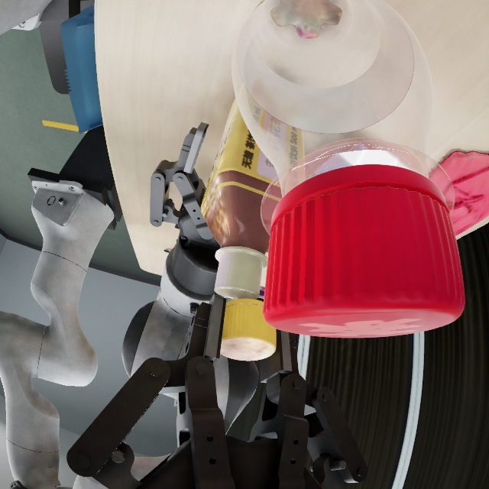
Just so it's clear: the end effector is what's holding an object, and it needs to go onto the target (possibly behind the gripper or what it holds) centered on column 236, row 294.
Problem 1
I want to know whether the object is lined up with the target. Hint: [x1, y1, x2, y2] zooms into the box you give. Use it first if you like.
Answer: [190, 260, 310, 380]
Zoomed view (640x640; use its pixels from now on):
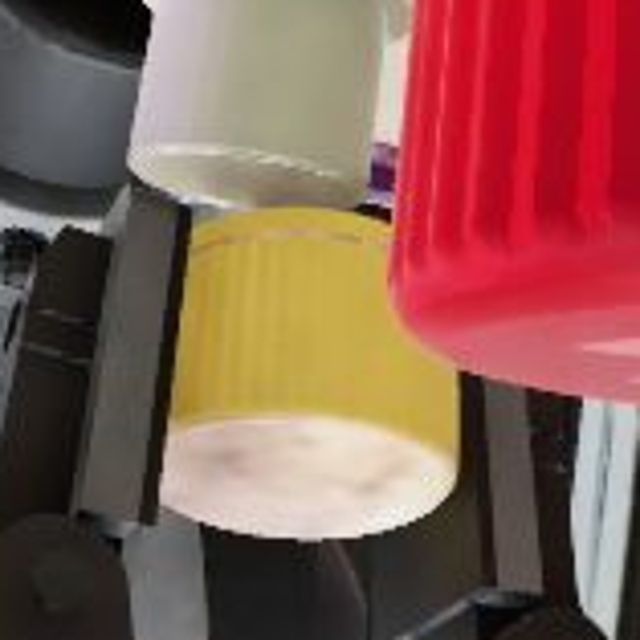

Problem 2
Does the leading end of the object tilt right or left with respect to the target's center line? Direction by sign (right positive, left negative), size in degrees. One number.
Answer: -3

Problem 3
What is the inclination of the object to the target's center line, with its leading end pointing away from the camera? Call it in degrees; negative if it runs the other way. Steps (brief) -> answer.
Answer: If it were straight, the object would be seen about 81° from end-on
It's seen about 58° from end-on
Its rear end leans 81 - 58 = 23° towards the camera, so its leading end points away from the camera
Answer: 23

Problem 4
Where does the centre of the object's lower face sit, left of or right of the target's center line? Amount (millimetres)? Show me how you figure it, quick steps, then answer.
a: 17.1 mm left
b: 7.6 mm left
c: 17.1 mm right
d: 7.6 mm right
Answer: Leading end at [303, 293], target at [245, 187]
Gap along the axis ≈ 10.0 mm
Pushed straight on, it lands at [316, 202]
Its miss has a component of 71.9 px right
Scale that way ≈ 9.4 px/mm
Offset = 71.9 / 9.4 = 7.6 mm
Answer: d

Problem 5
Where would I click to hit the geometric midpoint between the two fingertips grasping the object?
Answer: [288, 332]

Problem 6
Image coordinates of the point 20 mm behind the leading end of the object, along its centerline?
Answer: [294, 464]

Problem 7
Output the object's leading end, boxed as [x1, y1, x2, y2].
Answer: [151, 205, 456, 365]

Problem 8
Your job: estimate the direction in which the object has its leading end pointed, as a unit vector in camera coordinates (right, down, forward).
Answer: [0.05, -0.66, 0.75]

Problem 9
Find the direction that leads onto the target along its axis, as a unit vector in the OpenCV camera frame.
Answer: [0.14, -0.89, 0.43]

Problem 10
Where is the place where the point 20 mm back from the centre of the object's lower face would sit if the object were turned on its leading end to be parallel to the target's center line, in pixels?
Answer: [277, 479]

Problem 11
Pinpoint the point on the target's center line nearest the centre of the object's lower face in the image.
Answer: [231, 279]

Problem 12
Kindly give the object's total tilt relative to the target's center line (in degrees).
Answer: 23°
